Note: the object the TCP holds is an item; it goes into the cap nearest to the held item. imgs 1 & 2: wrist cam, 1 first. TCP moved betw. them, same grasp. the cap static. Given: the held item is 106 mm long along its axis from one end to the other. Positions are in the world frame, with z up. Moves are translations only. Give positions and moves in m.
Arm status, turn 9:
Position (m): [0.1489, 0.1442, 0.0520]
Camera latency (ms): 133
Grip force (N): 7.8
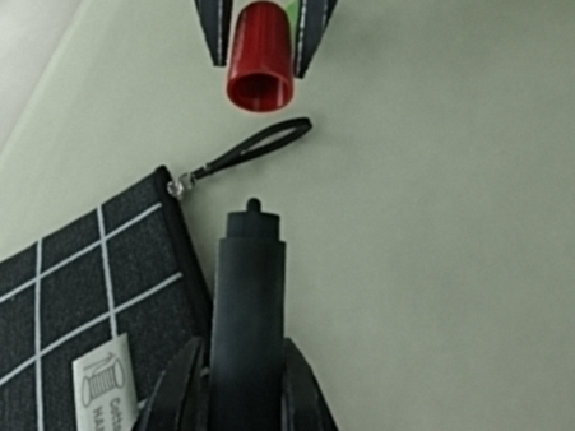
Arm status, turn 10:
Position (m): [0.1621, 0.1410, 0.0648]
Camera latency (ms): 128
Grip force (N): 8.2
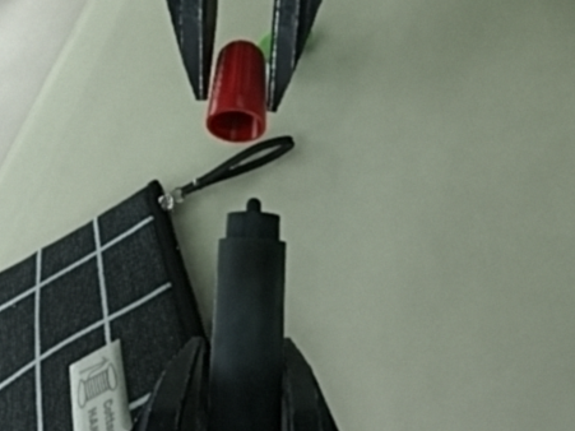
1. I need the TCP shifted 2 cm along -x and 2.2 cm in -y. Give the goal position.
[0.1421, 0.1190, 0.0648]
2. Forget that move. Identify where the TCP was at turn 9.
[0.1489, 0.1442, 0.0520]
